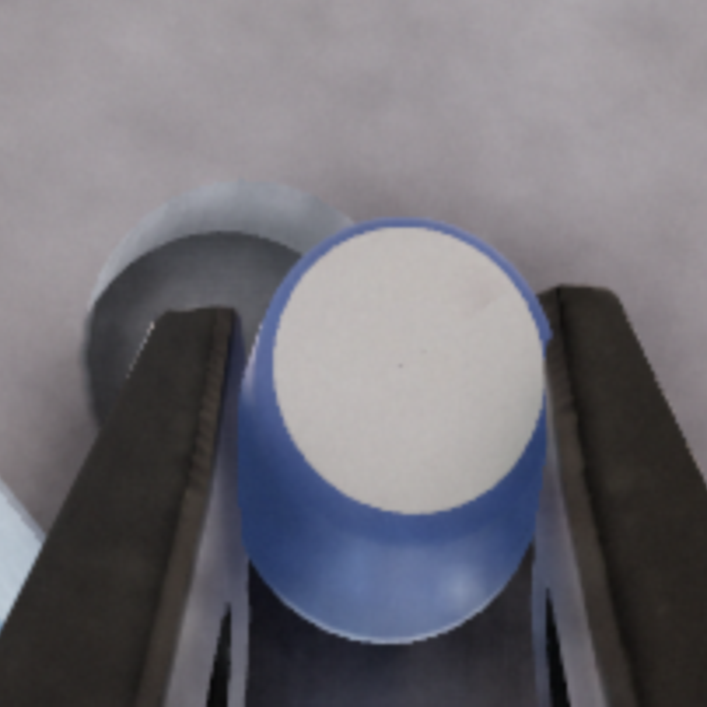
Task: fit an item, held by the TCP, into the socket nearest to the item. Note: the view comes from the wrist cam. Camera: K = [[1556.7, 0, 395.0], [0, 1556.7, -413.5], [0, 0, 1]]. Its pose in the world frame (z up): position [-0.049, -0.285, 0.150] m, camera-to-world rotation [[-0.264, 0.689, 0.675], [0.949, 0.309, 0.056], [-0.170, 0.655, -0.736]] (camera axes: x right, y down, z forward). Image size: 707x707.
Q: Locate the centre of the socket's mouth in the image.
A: [253, 346]

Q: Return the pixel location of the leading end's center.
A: [384, 456]

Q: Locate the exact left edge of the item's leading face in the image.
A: [224, 452]

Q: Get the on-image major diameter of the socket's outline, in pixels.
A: 359 px

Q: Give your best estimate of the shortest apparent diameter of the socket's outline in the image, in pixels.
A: 332 px

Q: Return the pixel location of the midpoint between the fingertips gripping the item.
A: [387, 355]

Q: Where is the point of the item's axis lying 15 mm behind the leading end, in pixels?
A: [408, 364]

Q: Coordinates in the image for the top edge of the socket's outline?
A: [263, 181]

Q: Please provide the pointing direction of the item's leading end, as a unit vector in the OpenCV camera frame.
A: [-0.09, 0.72, 0.69]

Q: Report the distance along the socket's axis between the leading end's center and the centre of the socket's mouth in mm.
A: 9 mm

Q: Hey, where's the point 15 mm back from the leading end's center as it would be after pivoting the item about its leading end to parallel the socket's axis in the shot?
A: [454, 372]

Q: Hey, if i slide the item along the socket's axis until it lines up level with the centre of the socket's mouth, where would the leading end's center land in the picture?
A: [348, 500]

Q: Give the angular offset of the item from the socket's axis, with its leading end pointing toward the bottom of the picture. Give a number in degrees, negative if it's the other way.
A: 1

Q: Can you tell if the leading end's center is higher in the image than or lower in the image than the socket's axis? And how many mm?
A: lower, 9 mm

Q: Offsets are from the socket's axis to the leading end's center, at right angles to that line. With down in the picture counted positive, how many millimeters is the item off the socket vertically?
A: 9 mm

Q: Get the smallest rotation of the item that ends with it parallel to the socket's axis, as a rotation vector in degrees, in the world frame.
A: [0, -1, -10]

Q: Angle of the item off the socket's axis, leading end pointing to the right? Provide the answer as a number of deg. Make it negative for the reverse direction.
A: 10

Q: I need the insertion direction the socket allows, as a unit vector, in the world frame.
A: [1.00, 0.00, 0.00]

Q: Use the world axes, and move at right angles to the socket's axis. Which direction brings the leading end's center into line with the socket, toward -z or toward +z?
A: -z

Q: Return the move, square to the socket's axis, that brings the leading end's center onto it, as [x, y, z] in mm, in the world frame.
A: [0.0, -8.5, -7.6]
